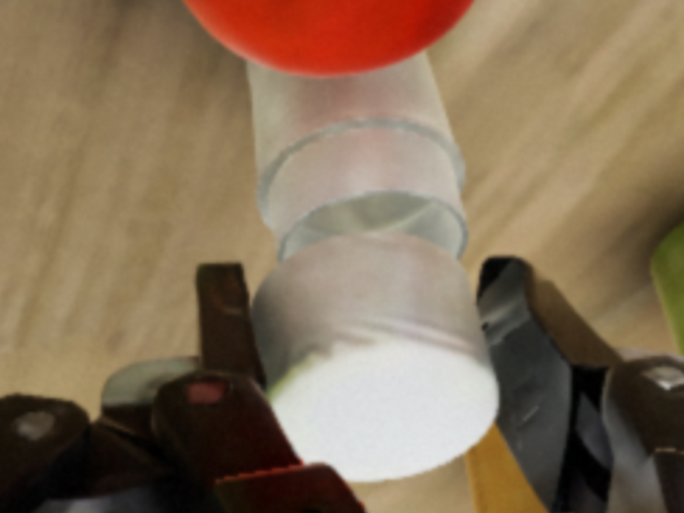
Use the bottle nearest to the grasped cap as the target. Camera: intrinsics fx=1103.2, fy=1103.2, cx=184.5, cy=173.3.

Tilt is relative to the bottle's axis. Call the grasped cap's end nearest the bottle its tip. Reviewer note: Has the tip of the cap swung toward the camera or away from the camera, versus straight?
The tip has swung 6° away from the camera.
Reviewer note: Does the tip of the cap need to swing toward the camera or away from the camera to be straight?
The tip needs to swing 6° toward the camera.
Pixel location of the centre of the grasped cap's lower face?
(359, 308)
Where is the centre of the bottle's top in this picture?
(372, 251)
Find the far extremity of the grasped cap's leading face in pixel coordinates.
(372, 373)
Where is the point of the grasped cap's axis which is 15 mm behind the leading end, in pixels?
(376, 391)
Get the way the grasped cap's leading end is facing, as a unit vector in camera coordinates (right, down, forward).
[-0.04, -0.68, 0.73]
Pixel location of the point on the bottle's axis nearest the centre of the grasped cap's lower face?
(381, 304)
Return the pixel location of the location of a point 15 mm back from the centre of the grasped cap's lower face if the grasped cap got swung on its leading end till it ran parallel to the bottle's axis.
(374, 397)
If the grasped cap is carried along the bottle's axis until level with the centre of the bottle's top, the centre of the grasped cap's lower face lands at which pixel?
(351, 255)
